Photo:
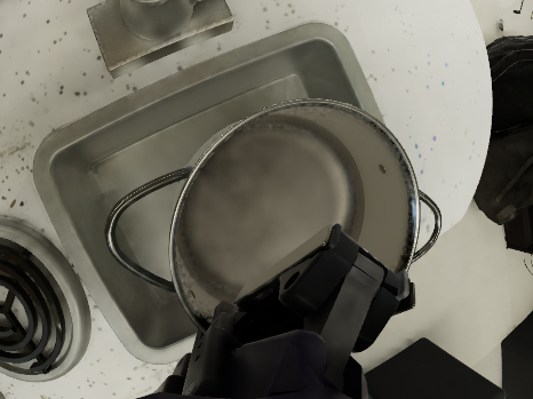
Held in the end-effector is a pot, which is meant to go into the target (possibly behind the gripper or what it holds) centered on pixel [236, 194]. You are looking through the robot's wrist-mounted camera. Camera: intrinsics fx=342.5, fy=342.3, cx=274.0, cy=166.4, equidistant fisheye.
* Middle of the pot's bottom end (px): (269, 212)
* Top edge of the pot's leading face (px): (272, 126)
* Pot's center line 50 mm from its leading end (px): (305, 237)
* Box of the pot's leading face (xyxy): [183, 126, 343, 290]
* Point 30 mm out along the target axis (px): (243, 199)
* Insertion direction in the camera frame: [-0.24, -0.02, 0.97]
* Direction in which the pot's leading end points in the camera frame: [-0.36, -0.11, 0.93]

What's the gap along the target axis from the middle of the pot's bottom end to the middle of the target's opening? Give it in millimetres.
Unclear when looking along the axis: probably 24 to 48 mm. A side view would settle it.
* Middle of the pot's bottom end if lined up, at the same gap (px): (242, 199)
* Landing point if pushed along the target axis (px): (260, 206)

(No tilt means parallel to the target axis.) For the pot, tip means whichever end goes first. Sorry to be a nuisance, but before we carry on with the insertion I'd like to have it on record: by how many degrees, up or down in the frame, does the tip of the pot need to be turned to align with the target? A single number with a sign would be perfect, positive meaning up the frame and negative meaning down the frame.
-5°

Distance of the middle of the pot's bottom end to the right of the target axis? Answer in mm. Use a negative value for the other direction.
16.3

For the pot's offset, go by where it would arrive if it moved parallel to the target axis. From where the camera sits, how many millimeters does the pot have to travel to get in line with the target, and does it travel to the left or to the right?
16.3 mm, to the left

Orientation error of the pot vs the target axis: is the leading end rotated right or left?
Left

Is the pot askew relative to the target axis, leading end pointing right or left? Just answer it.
Left

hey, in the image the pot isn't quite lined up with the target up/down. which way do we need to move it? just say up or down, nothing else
up

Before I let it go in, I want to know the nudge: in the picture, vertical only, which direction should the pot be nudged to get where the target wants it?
Up
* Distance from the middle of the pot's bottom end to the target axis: 18.6 mm
